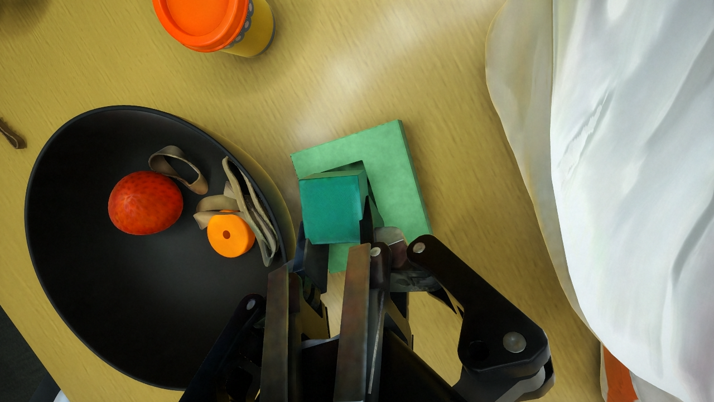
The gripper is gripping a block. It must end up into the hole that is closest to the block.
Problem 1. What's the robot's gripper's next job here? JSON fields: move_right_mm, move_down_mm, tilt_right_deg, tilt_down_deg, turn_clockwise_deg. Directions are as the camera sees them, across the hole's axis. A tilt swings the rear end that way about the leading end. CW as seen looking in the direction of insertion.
{"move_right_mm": -0.2, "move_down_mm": -0.5, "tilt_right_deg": 0, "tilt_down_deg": 0, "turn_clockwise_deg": -12}
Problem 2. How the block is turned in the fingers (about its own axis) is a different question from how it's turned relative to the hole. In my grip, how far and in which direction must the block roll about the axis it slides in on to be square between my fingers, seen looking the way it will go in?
18° counterclockwise
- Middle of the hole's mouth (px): [344, 198]
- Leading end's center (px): [342, 201]
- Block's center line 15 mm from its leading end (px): [335, 207]
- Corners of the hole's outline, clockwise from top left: [309, 175], [362, 159], [381, 220], [328, 233]
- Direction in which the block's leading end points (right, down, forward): [0.21, -0.22, 0.95]
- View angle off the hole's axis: 18°
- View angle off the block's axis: 19°
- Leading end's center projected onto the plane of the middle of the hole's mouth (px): [345, 198]
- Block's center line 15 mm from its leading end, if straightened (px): [335, 207]
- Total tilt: 0°
